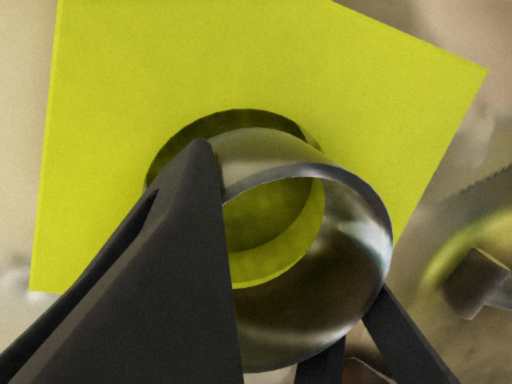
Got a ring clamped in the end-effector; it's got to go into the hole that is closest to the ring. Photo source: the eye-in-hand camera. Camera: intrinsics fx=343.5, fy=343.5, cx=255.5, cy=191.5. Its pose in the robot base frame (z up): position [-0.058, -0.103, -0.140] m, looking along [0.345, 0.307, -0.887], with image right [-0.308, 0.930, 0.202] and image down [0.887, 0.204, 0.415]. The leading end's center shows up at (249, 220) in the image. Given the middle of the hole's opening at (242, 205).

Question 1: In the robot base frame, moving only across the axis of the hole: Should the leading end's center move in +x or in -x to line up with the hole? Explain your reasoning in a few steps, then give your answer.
Move right ≈ -0.4 mm, along [-0.58, 0.81, 0.00]
Move away from the camera ≈ -3.1 mm, along [0.81, 0.58, 0.00]
x: -0.4 × -0.58 + -3.1 × 0.81 = -2.3 mm
So: -x

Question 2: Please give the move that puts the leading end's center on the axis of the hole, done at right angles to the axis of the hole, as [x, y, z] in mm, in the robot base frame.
[-2.3, -2.1, 0.0]

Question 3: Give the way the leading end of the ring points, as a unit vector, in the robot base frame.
[0.04, -0.09, -0.99]

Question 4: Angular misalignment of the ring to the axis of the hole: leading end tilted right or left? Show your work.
Leading end at (249, 220)
20 mm back along its center line: (272, 258)
If it were straight, that would be at (264, 260)
The difference has a component of 8.1 px right
At about 4.09 px/mm, that's 8.1 / 4.09 = 2.0 mm
Its back end leans asin(2.0 / 20) = 6° that way, so its leading end points left
So: left

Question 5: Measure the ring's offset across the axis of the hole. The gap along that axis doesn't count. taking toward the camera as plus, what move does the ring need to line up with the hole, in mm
+3.1 mm

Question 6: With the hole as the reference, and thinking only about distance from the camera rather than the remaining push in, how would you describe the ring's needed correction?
Closer to the camera

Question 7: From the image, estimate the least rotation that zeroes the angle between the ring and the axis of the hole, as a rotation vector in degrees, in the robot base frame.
[5, 2, 0]

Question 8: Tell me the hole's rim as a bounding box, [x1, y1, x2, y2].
[141, 108, 332, 283]

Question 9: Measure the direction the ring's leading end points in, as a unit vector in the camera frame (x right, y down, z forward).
[-0.30, -0.39, 0.87]

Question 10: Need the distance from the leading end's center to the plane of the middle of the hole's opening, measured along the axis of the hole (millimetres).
4.1 mm

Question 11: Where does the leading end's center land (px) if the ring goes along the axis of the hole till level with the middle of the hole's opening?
(246, 213)

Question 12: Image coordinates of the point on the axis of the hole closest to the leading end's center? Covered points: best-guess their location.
(244, 212)
